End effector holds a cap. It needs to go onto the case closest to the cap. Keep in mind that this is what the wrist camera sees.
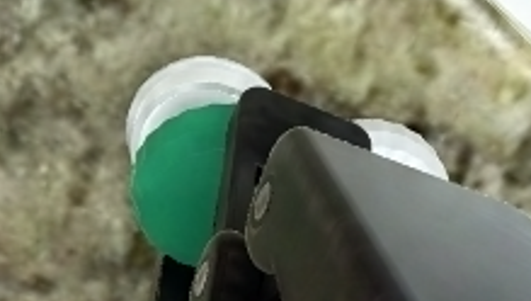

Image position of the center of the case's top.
(204, 151)
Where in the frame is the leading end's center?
(229, 174)
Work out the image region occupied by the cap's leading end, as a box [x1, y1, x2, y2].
[131, 101, 325, 239]
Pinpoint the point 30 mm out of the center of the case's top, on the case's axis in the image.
(198, 234)
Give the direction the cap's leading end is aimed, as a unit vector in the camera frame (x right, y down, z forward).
[-0.04, -0.72, 0.70]
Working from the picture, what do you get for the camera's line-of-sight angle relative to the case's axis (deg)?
25°
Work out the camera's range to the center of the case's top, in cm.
18.1 cm
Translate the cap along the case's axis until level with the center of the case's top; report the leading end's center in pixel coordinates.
(230, 135)
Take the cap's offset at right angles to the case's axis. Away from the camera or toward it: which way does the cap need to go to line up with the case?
away
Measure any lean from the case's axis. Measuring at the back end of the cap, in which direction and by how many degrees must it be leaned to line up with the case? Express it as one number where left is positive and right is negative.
+3°
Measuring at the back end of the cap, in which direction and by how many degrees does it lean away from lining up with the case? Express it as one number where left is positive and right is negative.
-3°
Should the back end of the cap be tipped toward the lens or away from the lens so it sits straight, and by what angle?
Toward the lens, 18°
